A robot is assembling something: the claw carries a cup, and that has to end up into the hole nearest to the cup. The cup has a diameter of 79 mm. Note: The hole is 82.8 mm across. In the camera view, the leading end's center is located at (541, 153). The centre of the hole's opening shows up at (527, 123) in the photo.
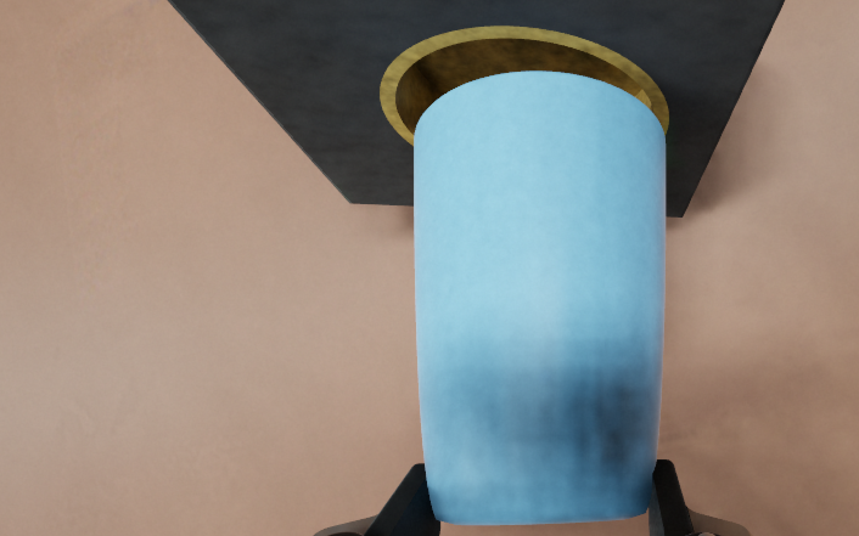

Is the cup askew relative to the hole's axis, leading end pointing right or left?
left
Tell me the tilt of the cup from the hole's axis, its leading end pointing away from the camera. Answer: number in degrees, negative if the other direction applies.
5
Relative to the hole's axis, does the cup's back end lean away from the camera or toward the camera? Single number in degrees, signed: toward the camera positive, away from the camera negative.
5
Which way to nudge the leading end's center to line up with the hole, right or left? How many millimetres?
5.3 mm left
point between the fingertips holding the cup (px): (545, 489)
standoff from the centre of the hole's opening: 10.6 mm
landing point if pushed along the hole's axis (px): (543, 124)
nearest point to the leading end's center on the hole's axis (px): (525, 152)
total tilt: 6 degrees
